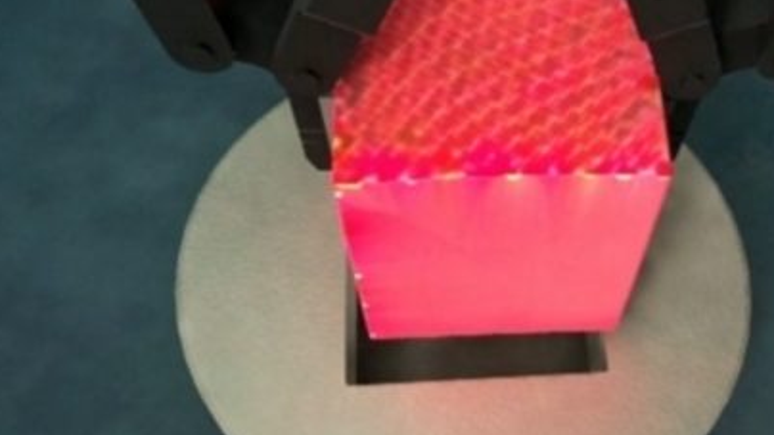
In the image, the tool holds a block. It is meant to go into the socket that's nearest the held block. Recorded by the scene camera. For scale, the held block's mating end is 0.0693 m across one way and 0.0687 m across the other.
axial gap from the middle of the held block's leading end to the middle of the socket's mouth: 1.1 mm
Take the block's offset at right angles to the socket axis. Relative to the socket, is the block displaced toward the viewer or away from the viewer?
Away from the viewer
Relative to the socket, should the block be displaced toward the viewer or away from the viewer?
Toward the viewer
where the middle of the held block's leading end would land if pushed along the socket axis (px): (488, 230)
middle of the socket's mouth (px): (472, 263)
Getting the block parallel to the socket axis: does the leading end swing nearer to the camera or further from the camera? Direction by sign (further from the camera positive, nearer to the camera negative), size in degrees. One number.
-2
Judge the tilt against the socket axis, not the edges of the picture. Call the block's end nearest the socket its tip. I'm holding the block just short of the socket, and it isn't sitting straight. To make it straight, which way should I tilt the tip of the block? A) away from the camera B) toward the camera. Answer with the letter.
B
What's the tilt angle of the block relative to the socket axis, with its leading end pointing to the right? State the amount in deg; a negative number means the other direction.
0
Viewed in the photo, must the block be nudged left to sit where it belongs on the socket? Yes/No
Yes
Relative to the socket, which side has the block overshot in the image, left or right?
Right
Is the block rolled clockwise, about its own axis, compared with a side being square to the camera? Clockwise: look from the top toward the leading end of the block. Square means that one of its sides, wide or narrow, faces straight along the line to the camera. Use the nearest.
no
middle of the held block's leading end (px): (489, 227)
